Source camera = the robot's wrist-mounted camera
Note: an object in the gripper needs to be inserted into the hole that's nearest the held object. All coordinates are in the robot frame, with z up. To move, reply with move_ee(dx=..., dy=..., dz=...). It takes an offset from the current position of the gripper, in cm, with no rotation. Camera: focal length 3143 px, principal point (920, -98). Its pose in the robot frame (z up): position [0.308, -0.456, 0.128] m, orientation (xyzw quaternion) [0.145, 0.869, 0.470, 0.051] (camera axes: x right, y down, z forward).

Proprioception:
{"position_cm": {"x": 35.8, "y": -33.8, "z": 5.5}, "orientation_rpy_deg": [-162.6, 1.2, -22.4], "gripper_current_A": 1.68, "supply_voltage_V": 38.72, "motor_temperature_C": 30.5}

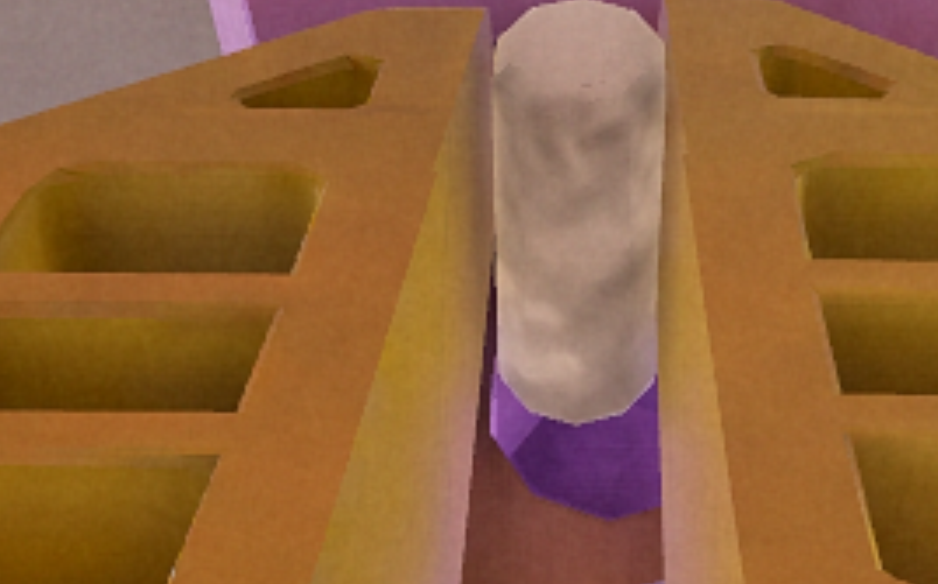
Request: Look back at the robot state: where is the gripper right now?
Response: {"x": 35.8, "y": -33.8, "z": 5.5}
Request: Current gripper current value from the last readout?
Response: 1.68 A
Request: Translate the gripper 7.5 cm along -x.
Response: move_ee(dx=-7.5, dy=0.0, dz=0.0)
